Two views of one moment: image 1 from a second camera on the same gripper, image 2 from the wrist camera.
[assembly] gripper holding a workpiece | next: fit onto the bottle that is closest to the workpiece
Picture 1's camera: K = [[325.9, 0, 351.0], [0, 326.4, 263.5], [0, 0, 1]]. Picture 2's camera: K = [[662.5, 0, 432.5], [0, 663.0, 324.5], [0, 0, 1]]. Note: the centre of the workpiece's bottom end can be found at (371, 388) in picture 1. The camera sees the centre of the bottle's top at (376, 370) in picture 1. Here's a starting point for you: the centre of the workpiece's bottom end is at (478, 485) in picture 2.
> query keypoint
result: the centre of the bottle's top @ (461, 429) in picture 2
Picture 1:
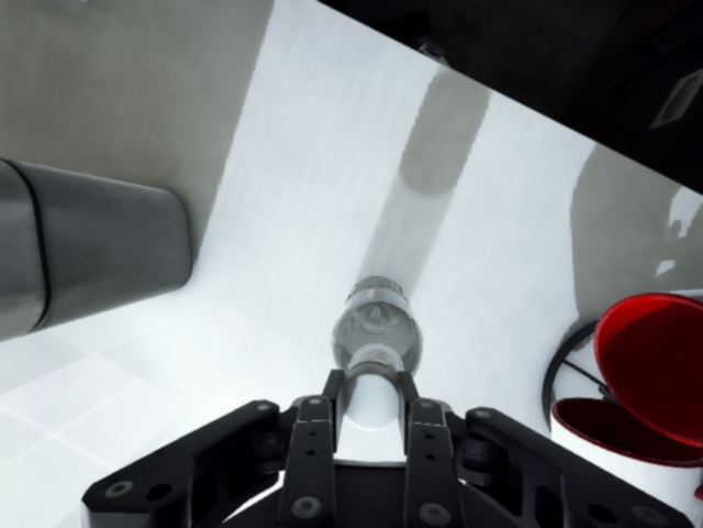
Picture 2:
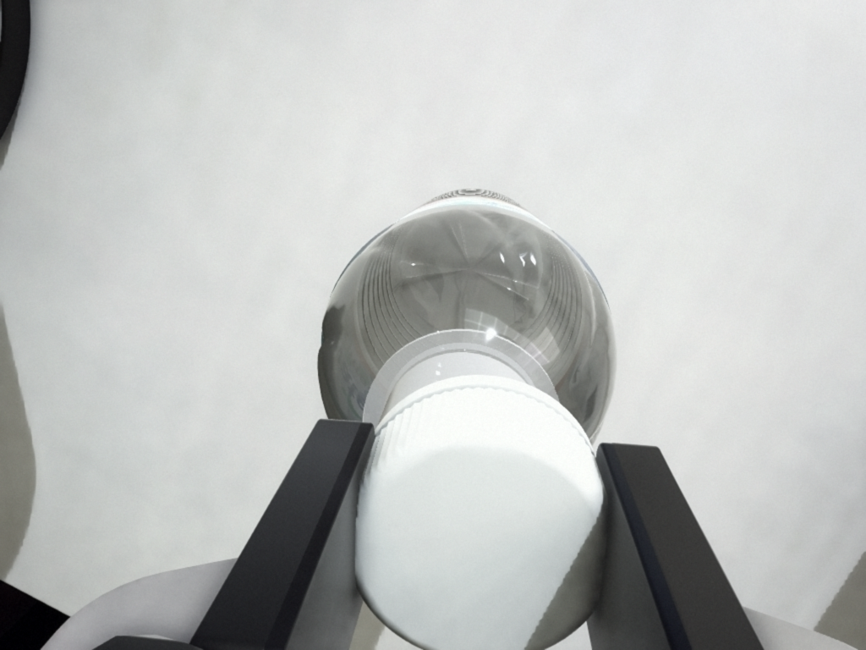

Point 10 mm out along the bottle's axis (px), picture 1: (376, 378)
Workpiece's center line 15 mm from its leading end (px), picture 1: (370, 402)
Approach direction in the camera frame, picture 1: [0.08, -0.10, 0.99]
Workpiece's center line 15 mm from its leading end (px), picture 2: (479, 557)
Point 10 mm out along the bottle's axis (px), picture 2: (460, 455)
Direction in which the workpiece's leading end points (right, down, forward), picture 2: [0.06, -0.28, 0.96]
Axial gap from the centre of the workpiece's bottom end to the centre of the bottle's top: 20.5 mm
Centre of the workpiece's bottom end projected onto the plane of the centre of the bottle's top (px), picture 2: (477, 426)
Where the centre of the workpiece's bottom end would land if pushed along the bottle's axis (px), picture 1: (372, 371)

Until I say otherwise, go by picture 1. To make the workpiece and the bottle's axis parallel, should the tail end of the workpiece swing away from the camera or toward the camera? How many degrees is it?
Away, 3°

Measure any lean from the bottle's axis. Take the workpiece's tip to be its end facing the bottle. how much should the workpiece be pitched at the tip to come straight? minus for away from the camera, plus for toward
+3°

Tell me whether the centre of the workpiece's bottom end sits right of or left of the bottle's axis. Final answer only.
Left

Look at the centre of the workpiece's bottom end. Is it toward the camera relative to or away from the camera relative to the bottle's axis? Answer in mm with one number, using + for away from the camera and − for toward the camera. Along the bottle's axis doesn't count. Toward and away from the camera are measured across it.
0.8
